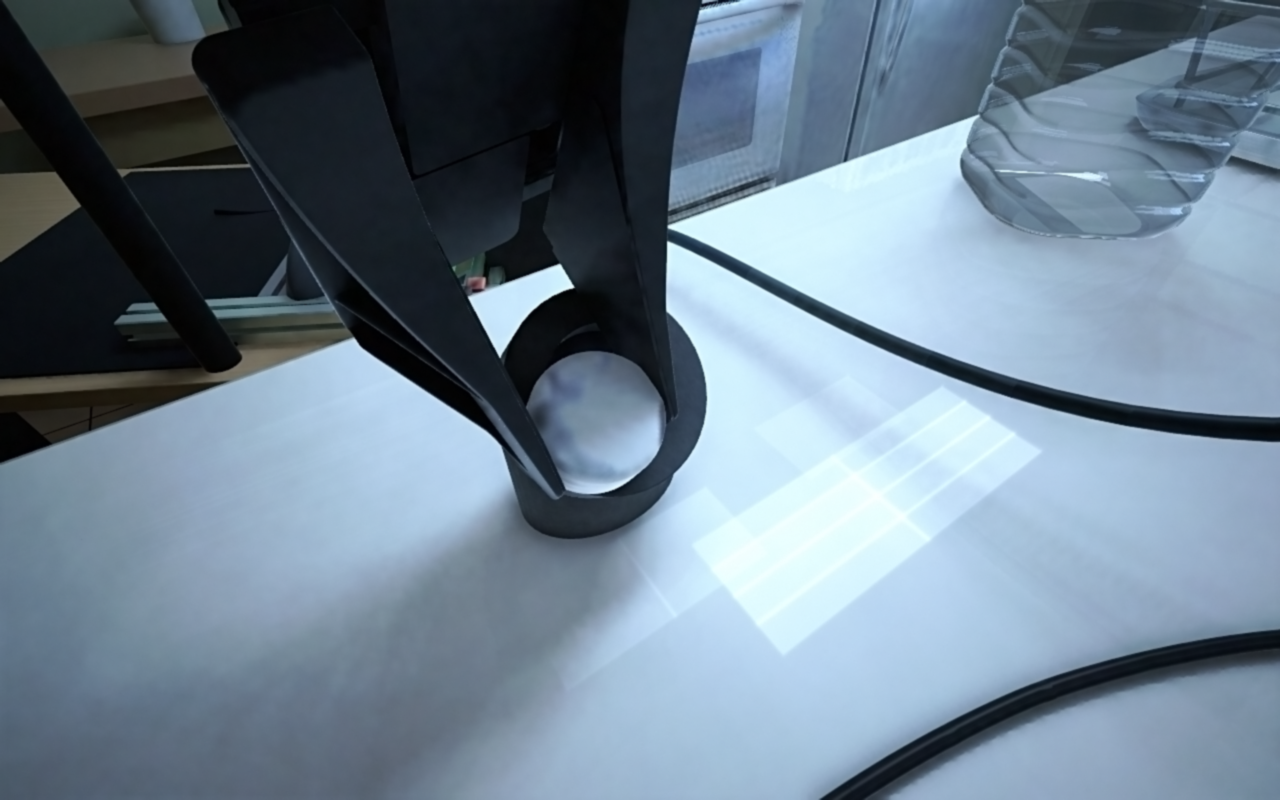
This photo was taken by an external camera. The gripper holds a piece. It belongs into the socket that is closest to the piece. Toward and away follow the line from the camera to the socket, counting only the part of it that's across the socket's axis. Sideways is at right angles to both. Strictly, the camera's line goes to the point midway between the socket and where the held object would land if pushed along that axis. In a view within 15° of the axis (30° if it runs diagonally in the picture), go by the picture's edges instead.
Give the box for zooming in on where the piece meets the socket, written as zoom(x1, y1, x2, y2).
zoom(280, 210, 700, 630)
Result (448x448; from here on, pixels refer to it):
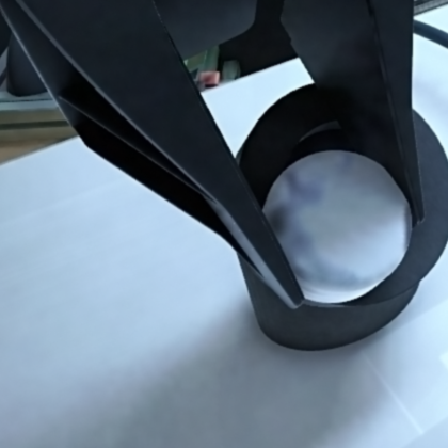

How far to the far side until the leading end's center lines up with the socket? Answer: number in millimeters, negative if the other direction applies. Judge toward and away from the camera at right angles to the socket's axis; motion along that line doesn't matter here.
16.5

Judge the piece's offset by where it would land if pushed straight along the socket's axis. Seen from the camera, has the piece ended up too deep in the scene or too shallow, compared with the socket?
Too shallow

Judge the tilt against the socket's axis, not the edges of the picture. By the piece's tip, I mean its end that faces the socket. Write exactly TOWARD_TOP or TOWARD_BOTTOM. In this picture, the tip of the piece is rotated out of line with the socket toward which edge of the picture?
TOWARD_BOTTOM

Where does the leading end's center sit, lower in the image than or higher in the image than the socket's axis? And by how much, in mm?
8.9 mm lower

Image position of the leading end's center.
[329, 234]

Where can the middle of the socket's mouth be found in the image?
[354, 189]

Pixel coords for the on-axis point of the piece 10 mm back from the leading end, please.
[335, 225]

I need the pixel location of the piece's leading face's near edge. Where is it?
[266, 267]

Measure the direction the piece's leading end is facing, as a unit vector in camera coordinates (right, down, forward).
[-0.27, 0.32, 0.91]

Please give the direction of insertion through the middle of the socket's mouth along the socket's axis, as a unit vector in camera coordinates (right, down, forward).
[-0.38, 0.17, 0.91]

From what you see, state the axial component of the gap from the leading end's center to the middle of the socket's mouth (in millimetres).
5.6

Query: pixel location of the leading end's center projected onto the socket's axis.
[360, 185]

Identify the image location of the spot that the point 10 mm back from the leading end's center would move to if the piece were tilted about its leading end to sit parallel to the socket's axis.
[339, 230]

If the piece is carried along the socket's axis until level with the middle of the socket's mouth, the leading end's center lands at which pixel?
[323, 237]
